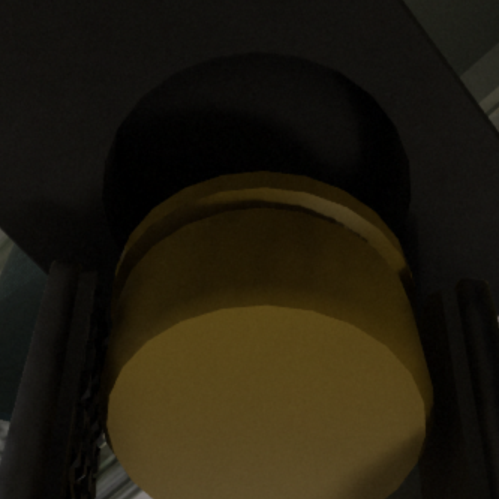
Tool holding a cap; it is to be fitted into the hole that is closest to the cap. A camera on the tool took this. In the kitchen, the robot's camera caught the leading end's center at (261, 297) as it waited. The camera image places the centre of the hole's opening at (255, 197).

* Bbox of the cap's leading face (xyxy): [114, 170, 411, 406]
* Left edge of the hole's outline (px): (102, 205)
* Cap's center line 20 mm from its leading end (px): (264, 400)
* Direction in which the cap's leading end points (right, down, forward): [0.05, -0.42, 0.91]
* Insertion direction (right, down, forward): [0.02, -0.35, 0.93]
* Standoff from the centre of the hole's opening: 5.3 mm
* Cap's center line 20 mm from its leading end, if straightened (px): (267, 392)
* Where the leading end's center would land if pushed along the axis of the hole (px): (260, 277)
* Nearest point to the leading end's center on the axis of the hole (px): (257, 215)
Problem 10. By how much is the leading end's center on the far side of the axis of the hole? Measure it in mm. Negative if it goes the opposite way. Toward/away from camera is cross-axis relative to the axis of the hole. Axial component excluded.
14.6
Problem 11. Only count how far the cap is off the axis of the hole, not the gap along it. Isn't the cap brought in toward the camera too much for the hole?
No
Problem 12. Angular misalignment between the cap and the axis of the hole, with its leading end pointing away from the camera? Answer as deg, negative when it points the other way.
-4
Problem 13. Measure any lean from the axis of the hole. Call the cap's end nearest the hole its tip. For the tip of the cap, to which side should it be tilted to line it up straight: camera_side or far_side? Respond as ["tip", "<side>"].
["tip", "far_side"]
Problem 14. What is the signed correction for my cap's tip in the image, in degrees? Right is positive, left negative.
-2°
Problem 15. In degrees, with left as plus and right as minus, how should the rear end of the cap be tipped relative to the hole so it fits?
-2°
